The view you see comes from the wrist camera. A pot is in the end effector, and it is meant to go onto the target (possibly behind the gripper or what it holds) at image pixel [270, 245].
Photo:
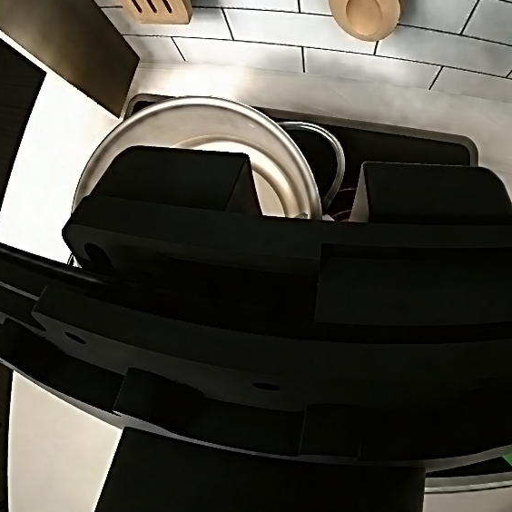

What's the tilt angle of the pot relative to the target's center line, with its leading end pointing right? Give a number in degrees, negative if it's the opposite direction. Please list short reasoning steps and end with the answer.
Leading end at (213, 231)
10 mm back along its center line: (208, 229)
If it were straight, that would be at (208, 229)
The difference has a component of 0.1 px left
At about 1.75 px/mm, that's 0.1 / 1.75 = 0.1 mm
Its tail end leans asin(0.1 / 10) = 1° that way, so its leading end points right
Answer: 1
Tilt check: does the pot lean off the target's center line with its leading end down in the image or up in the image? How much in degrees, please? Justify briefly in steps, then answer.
Leading end at (213, 231)
10 mm back along its center line: (208, 229)
If it were straight, that would be at (208, 229)
The difference has a component of 0.3 px down in the image
At about 1.8 px/mm, that's 0.3 / 1.8 = 0.2 mm
Its tail end leans asin(0.2 / 10) = 1° that way, so its leading end points up in the image
Answer: Up, 1°
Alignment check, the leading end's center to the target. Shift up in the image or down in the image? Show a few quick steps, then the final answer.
Leading end at (213, 231), target at (270, 245)
Gap along the axis ≈ 42.2 mm
Pushed straight on, it lands at (229, 236)
Its miss has a component of 9.7 px up in the image
Scale that way ≈ 1.46 px/mm
Offset = 9.7 / 1.46 = 6.6 mm
Answer: Down
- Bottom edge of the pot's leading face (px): (212, 316)
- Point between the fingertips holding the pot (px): (313, 221)
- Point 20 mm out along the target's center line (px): (267, 244)
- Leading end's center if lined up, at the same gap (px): (262, 242)
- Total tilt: 1°
